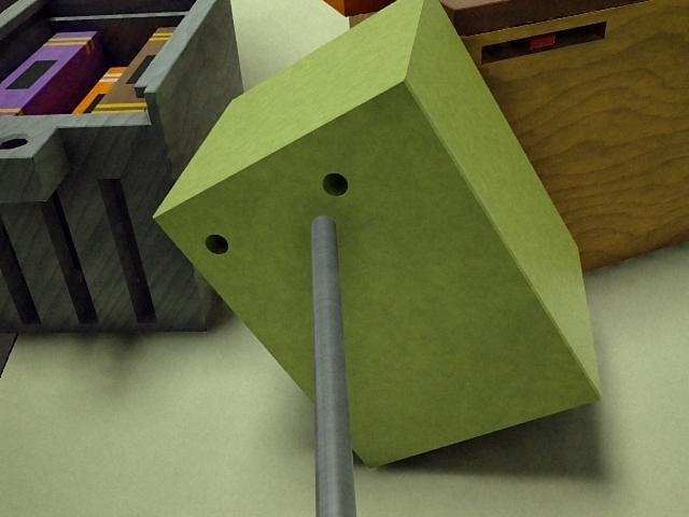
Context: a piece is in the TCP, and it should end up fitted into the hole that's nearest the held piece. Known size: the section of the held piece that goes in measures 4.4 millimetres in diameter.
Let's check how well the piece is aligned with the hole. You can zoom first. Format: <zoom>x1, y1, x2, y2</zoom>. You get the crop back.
<zoom>180, 110, 410, 340</zoom>
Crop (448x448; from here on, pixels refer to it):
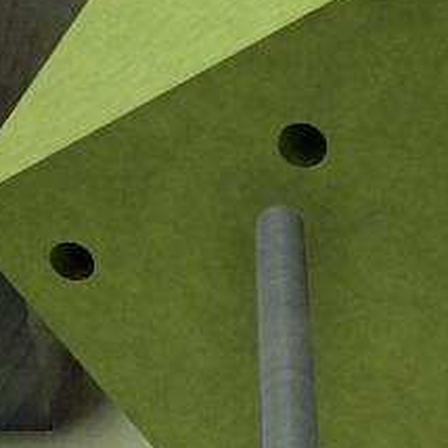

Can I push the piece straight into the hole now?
No. Swing the piece's back end 10 deg to the left and 7 deg away from the viewer, pivoting on its leading end. Then push it straight in.

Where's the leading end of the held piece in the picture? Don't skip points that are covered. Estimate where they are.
(279, 217)

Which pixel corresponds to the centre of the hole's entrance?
(302, 145)

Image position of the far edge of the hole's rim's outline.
(295, 166)

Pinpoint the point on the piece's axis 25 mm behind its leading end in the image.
(286, 375)

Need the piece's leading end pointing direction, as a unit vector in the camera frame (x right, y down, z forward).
[-0.05, -0.53, 0.85]

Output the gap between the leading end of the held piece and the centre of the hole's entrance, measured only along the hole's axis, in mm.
12.6 mm

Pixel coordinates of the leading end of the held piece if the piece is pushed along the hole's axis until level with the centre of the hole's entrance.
(302, 149)
